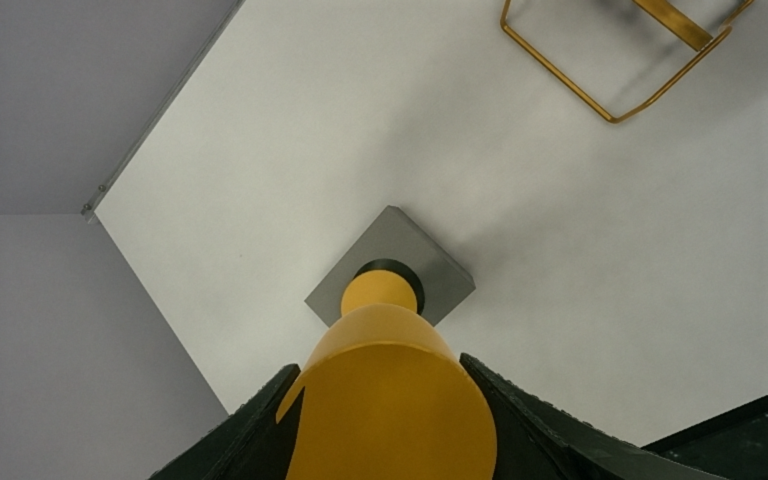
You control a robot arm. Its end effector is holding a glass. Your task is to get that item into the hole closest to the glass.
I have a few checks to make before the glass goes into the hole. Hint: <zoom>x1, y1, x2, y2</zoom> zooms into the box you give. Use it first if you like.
<zoom>100, 60, 520, 480</zoom>
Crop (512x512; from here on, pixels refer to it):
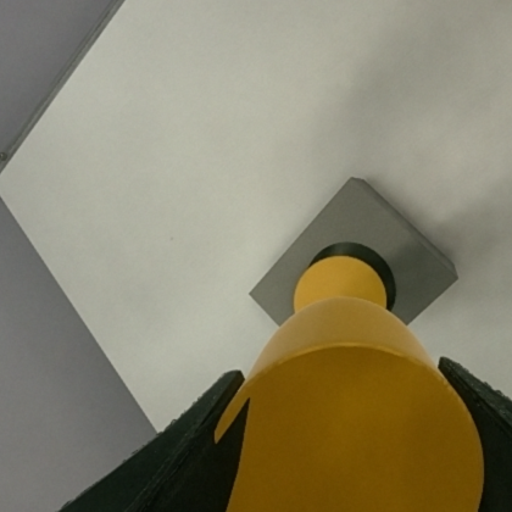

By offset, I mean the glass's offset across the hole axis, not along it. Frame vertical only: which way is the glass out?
Toward the bottom

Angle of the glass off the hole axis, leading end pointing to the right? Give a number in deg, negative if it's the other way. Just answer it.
-17

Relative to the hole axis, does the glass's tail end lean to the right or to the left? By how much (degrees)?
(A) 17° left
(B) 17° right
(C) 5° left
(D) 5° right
B

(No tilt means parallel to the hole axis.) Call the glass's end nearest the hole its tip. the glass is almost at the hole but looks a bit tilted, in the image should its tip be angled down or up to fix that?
its tip should be angled up.

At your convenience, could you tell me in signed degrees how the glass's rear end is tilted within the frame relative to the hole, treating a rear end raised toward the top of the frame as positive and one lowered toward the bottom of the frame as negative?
+2°

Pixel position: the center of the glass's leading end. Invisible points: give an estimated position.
(340, 301)

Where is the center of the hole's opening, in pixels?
(348, 288)

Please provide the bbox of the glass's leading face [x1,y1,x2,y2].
[294, 255, 386, 346]

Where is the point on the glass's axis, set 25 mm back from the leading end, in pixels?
(340, 312)

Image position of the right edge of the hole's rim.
(395, 292)

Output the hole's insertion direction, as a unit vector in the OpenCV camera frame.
[0.25, -0.09, 0.96]

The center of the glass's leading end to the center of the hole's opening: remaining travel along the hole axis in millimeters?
Can't tell exactly from this far: probably 0 to 27 mm. A closer look would help.

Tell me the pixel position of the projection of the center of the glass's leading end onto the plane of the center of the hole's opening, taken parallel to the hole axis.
(344, 295)
